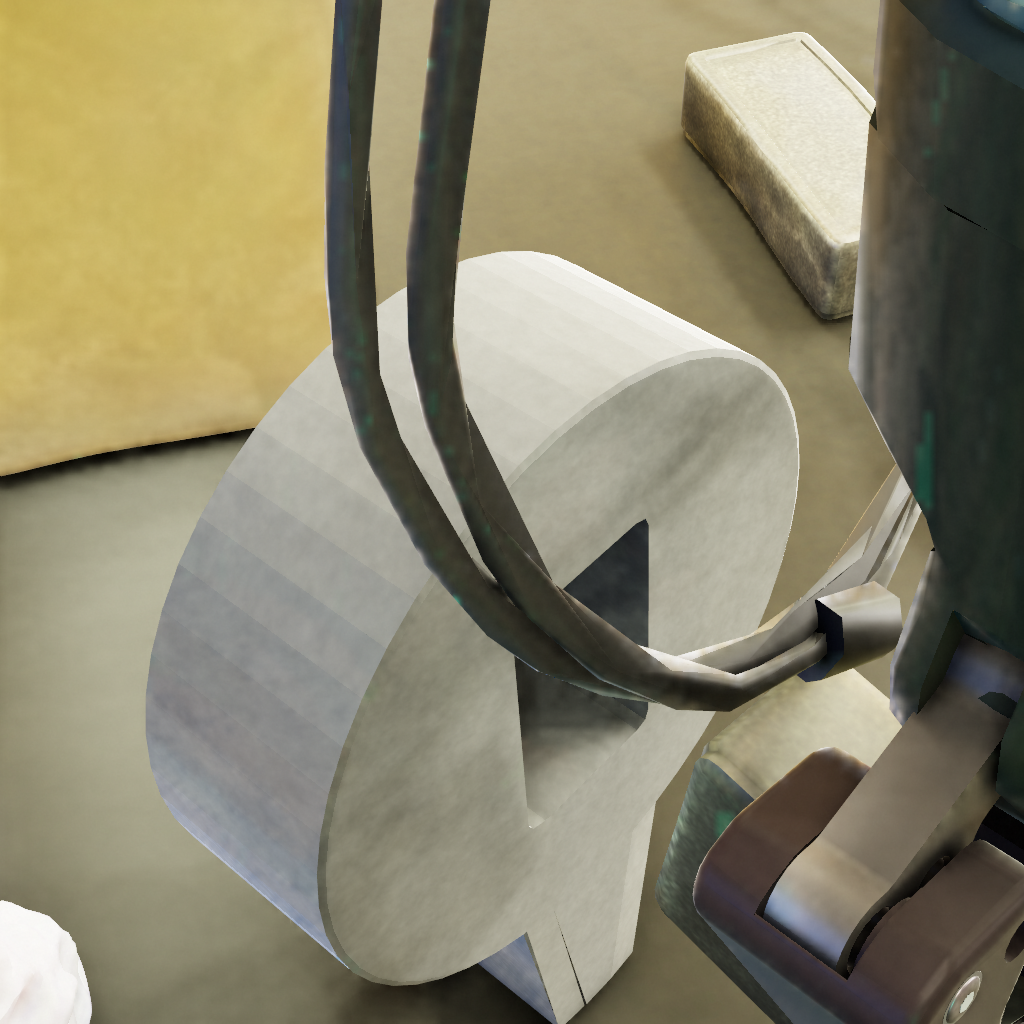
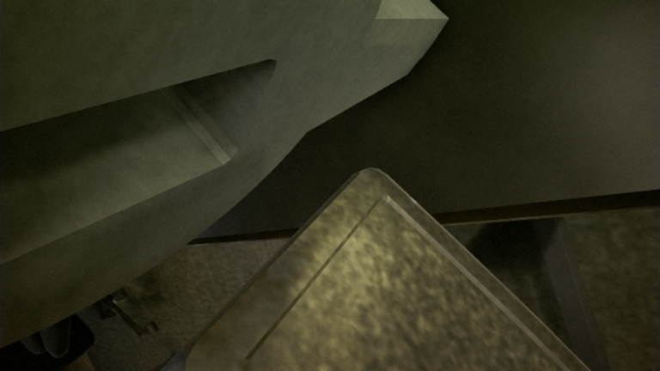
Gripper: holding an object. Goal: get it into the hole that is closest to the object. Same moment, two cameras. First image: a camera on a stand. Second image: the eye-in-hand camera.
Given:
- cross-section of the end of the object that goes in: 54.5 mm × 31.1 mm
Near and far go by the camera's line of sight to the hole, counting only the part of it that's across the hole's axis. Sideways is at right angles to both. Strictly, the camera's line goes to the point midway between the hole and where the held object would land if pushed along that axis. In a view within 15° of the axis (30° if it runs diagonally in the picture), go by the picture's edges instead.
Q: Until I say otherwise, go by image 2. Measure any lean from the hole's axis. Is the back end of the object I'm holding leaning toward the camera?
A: No.

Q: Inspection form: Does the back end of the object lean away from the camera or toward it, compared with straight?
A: The back end leans 8° away from the camera.

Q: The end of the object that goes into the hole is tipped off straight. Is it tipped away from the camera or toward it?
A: toward

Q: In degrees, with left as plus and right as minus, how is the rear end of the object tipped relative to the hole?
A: -5°

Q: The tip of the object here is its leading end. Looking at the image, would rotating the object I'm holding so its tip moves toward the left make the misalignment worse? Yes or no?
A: Yes

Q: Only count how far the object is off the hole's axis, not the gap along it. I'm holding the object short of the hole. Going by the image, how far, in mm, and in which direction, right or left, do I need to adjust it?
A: 3.4 mm, left

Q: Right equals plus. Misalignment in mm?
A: 3.4 mm
